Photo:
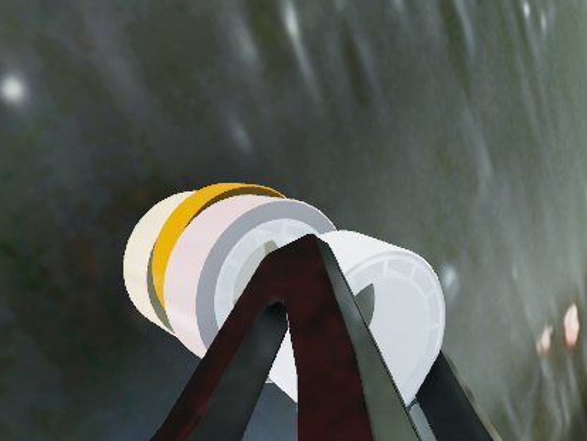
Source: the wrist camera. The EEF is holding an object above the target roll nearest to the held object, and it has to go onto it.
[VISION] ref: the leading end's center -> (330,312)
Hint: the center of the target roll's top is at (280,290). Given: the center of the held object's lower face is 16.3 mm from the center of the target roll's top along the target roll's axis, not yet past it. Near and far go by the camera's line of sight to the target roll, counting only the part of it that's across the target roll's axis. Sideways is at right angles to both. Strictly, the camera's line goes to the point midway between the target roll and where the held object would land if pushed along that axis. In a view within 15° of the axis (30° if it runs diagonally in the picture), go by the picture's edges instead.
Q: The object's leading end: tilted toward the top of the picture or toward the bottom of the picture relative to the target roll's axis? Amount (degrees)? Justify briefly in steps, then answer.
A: Leading end at (330,312)
10 mm back along its center line: (358,328)
If it were straight, that would be at (361,323)
The difference has a component of 5.7 px toward the bottom of the picture
At about 5.05 px/mm, that's 5.7 / 5.05 = 1.1 mm
Its rear end leans asin(1.1 / 10) = 6° that way, so its leading end points toward the top of the picture
Final answer: 6° up

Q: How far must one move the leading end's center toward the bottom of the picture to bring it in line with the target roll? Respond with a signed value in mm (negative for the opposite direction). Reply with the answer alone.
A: -0.9

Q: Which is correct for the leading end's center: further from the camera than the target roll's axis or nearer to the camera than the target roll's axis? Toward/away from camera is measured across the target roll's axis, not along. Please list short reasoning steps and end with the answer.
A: Leading end at (330,312), target roll at (280,290)
Gap along the axis ≈ 16.3 mm
Pushed straight on, it lands at (288,297)
Its miss has a component of 10.2 px further from the camera
Scale that way ≈ 3.33 px/mm
Offset = 10.2 / 3.33 = 3.1 mm
Final answer: further

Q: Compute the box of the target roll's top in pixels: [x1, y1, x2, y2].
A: [193, 199, 349, 383]

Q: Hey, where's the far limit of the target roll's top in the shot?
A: (344,313)

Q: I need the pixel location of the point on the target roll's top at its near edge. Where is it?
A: (201,262)

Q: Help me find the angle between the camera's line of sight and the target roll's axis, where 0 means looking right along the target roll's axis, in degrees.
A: 36

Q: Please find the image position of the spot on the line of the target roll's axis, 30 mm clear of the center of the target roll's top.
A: (364,320)

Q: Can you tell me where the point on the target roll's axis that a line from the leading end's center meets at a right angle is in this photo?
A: (322,305)
